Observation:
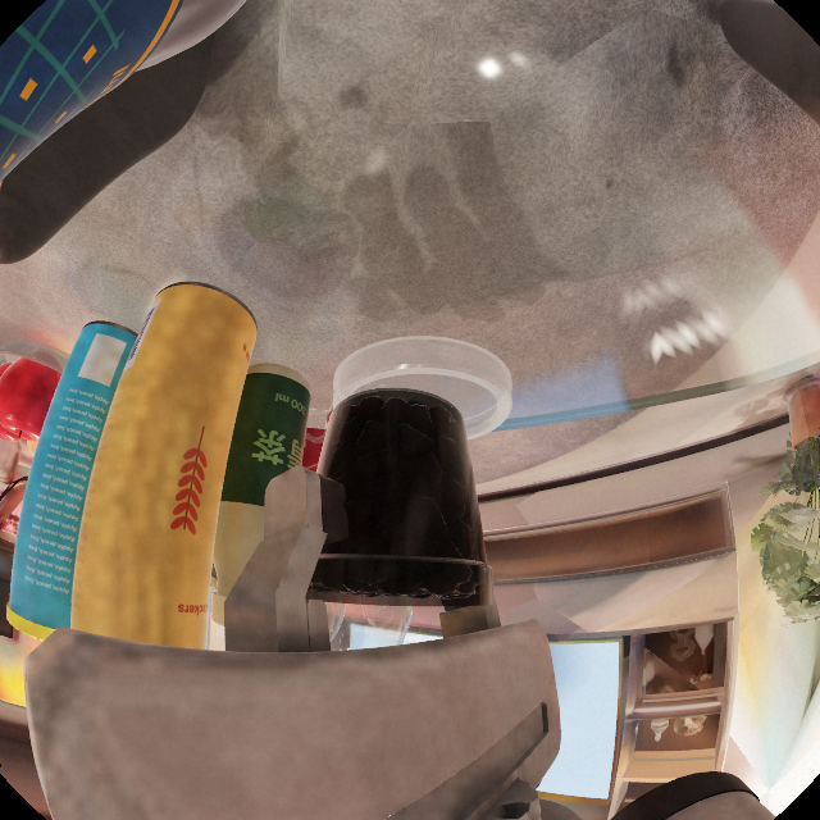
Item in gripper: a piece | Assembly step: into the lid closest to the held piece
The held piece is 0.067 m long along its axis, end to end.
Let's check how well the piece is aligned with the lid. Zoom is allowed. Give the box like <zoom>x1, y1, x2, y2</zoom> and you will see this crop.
<zoom>190, 260, 600, 670</zoom>
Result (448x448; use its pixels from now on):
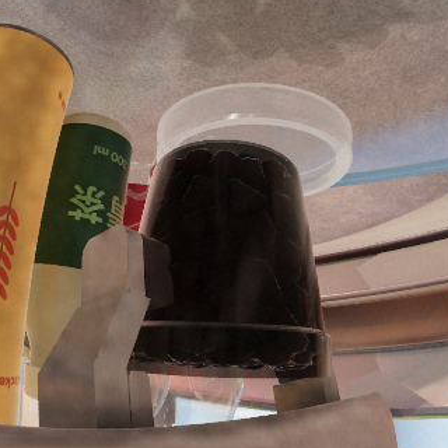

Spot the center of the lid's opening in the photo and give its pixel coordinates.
(254, 168)

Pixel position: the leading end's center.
(226, 178)

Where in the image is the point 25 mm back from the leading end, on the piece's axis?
(224, 246)

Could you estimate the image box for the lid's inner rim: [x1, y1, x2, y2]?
[170, 124, 339, 199]

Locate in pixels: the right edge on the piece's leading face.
(299, 179)

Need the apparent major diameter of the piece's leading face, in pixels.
146

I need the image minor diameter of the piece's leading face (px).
69

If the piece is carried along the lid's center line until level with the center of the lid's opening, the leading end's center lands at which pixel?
(227, 168)

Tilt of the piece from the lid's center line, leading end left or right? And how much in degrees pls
0°

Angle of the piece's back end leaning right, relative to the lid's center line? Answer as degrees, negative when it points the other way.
0

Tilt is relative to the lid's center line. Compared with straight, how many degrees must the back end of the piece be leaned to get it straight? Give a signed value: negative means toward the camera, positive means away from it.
+4°

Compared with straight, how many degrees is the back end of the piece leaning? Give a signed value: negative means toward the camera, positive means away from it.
-4°
